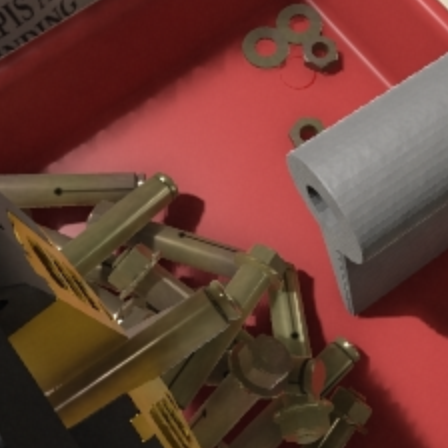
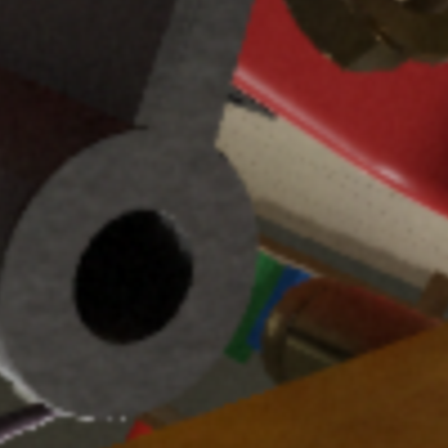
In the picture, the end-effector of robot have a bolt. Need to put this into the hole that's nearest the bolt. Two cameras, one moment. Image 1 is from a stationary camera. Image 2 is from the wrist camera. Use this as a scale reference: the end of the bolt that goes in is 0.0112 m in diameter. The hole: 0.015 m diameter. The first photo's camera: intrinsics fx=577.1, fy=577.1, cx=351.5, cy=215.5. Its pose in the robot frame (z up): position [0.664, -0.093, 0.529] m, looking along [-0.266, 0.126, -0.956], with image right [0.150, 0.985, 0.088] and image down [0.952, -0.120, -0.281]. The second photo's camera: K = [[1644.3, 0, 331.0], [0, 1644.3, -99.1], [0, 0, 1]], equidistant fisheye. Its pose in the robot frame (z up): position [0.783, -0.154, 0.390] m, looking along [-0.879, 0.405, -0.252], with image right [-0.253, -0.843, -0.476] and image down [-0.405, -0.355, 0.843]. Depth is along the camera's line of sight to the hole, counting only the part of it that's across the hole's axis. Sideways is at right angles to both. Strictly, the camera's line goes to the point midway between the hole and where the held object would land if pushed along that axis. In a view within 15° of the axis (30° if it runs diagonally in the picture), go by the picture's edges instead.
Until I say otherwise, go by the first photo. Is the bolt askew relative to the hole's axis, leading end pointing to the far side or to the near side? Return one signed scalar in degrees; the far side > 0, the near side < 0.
-1
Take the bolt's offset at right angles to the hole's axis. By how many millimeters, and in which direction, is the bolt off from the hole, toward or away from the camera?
2.2 mm away from the camera
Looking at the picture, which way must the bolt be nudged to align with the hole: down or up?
Up
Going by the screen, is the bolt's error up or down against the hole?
The error is down on the screen.
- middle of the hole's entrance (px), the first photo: (323, 210)
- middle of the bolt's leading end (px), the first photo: (229, 297)
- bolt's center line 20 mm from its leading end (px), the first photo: (157, 347)
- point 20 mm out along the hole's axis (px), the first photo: (256, 255)
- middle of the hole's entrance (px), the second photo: (134, 277)
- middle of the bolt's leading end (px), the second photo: (304, 333)
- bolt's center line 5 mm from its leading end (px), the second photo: (340, 349)
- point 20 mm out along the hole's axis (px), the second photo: (246, 340)
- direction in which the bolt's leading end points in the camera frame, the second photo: [-0.63, -0.09, 0.77]
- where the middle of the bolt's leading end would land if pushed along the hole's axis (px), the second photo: (121, 236)
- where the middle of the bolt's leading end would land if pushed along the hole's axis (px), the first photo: (332, 226)
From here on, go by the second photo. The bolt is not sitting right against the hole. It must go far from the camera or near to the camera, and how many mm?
Far from the camera, by 4.2 mm.
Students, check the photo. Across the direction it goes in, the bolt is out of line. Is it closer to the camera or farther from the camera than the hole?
Closer
